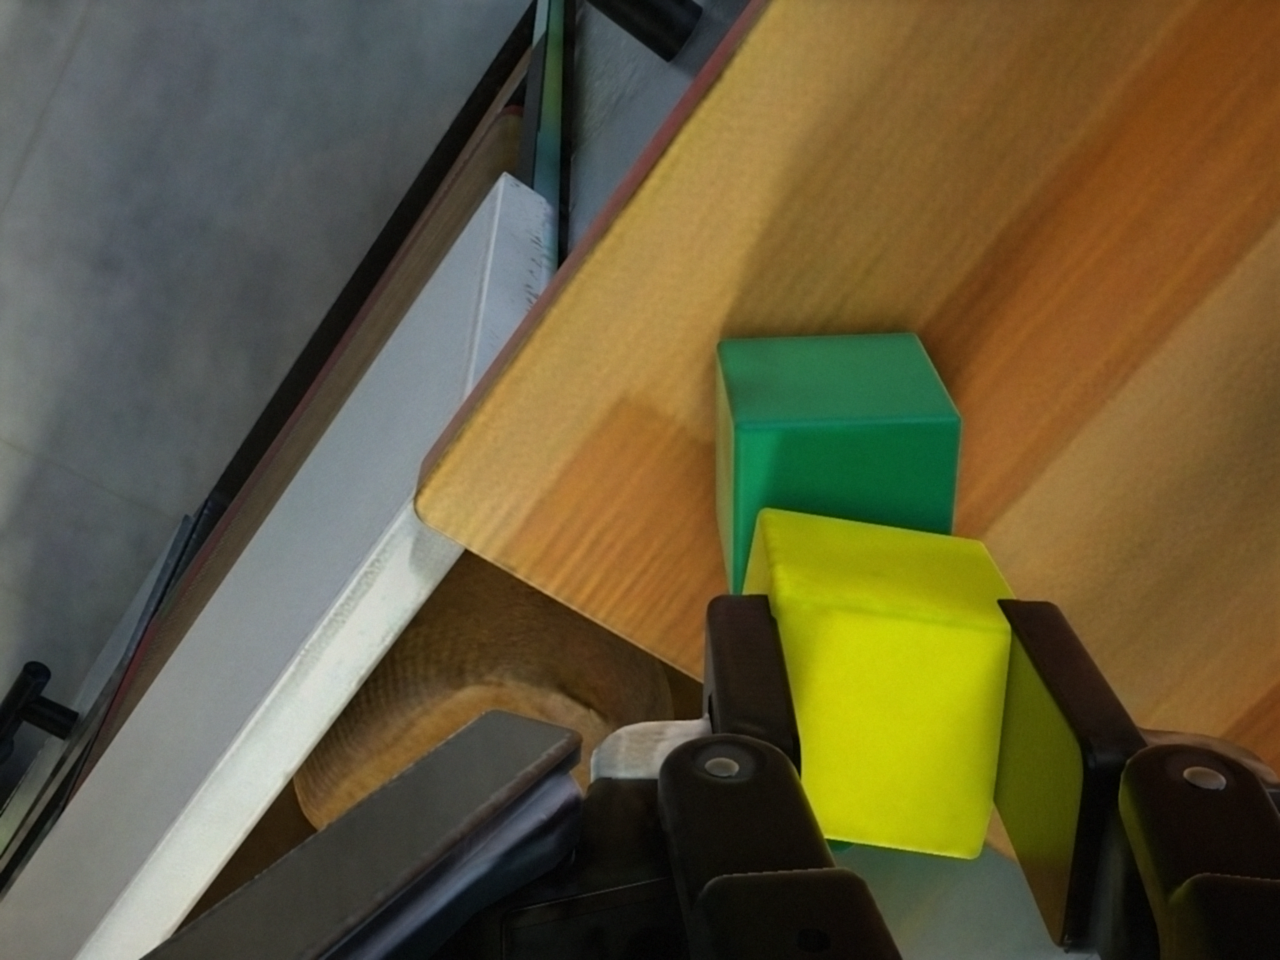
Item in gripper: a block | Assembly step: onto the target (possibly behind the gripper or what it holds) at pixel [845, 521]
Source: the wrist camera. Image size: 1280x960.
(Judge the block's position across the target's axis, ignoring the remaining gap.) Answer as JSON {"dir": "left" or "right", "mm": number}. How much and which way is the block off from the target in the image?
{"dir": "left", "mm": 3.6}

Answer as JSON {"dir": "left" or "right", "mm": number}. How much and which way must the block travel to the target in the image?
{"dir": "right", "mm": 3.6}

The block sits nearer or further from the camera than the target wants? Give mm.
Further, 10.7 mm.

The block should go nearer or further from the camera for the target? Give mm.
Nearer, 10.7 mm.

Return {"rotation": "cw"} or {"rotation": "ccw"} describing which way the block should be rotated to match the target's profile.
{"rotation": "ccw"}

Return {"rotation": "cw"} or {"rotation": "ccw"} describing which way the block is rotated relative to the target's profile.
{"rotation": "cw"}

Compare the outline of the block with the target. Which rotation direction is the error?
Clockwise

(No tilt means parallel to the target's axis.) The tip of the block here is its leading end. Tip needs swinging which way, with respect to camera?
Toward the camera.

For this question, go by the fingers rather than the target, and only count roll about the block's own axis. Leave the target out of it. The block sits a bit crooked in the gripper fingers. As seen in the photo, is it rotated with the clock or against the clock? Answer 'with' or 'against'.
with

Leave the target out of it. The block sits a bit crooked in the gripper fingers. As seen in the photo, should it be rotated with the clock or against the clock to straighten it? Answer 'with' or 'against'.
against

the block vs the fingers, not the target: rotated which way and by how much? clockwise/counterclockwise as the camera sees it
clockwise, 8°
